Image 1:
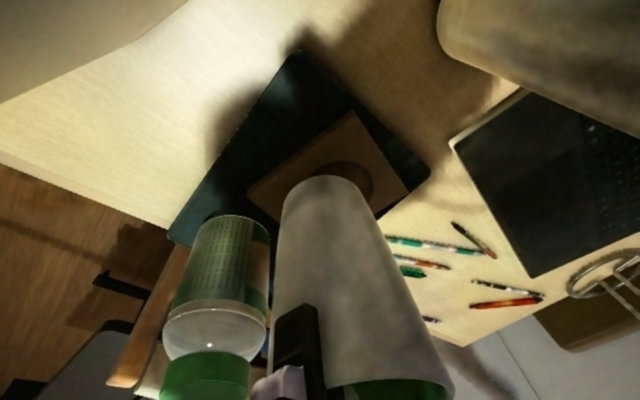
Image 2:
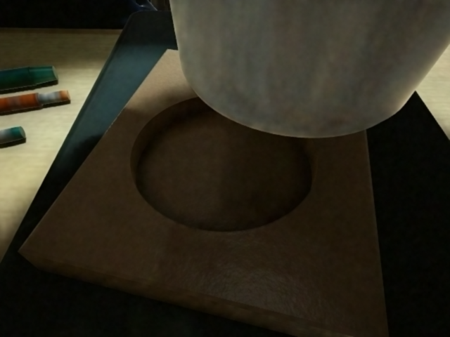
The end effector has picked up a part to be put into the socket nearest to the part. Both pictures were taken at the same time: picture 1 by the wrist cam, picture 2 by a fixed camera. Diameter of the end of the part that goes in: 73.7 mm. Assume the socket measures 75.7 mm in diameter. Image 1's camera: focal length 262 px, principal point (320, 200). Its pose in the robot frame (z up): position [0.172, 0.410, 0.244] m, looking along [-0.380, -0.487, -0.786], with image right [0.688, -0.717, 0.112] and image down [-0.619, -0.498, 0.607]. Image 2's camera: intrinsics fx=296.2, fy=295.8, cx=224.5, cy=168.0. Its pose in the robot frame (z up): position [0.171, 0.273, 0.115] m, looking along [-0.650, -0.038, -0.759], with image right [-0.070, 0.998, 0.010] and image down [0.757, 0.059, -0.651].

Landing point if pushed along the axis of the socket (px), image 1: (319, 186)
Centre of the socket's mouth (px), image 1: (338, 192)
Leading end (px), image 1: (323, 207)
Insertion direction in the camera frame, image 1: [-0.11, -0.61, 0.79]
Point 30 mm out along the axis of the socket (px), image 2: (224, 86)
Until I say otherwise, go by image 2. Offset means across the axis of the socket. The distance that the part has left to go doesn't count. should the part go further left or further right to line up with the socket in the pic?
further left
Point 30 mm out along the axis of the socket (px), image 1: (343, 211)
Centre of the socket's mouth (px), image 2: (224, 149)
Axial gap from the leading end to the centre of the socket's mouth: 34.1 mm
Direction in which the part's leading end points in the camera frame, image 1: [-0.10, -0.60, 0.80]
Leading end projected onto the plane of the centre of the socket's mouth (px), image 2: (276, 141)
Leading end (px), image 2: (290, 67)
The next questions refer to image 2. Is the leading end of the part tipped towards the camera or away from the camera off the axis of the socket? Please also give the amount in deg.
0°
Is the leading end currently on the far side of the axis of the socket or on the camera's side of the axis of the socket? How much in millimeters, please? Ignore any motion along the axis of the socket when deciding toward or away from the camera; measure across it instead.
7.6 mm to the far side
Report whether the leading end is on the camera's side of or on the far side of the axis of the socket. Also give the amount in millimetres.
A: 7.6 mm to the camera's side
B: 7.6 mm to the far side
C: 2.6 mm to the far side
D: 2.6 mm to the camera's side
B
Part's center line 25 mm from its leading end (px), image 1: (326, 225)
